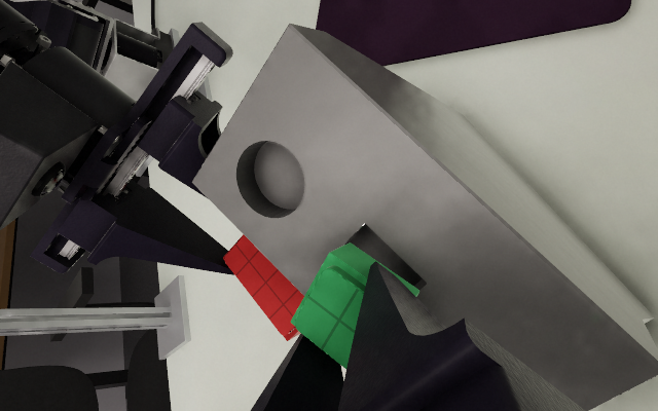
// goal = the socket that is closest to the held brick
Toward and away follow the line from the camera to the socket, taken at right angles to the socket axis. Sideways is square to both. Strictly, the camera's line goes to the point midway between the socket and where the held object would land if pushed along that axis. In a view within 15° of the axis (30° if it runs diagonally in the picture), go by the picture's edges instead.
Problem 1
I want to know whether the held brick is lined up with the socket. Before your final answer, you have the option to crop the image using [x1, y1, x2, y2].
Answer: [240, 160, 490, 410]
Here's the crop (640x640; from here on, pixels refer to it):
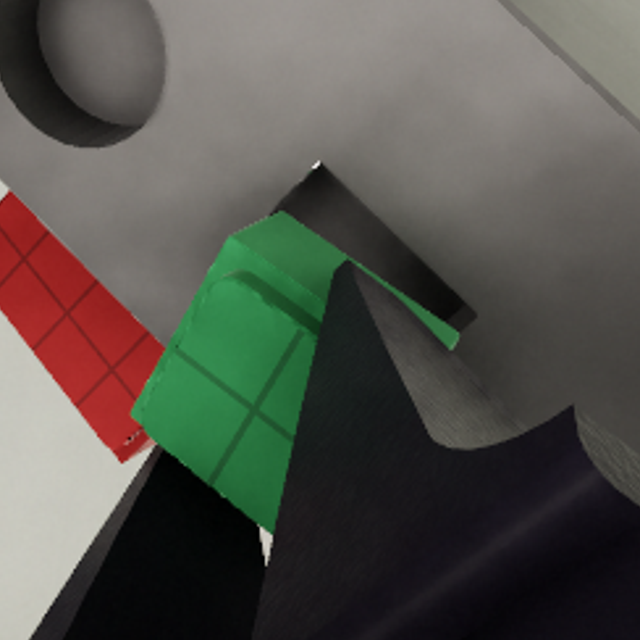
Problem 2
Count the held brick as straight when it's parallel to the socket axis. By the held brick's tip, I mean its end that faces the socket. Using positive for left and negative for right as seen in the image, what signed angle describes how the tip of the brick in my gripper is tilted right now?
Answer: -6°
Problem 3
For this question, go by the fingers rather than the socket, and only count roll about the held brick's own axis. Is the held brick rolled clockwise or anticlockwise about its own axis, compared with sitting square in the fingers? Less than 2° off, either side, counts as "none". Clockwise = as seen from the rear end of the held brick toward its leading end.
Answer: anticlockwise
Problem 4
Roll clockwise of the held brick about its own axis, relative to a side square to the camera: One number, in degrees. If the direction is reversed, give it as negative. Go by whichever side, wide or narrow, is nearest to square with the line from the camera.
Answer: -15
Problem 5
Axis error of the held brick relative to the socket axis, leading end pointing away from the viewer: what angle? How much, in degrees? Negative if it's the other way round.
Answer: 8
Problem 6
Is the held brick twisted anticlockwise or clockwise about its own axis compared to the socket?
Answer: anticlockwise
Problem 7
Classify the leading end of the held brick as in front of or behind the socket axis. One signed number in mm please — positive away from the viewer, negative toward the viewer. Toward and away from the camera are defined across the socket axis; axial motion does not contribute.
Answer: 0
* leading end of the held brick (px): [316, 354]
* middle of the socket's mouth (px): [329, 302]
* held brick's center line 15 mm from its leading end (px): [279, 387]
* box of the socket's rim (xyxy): [196, 160, 479, 434]
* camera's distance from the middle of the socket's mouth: 17.7 cm
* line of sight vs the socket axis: 31°
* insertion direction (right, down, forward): [0.40, -0.27, 0.88]
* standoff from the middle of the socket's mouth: 14 mm
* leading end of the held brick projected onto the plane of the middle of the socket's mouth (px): [344, 314]
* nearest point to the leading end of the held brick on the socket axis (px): [300, 342]
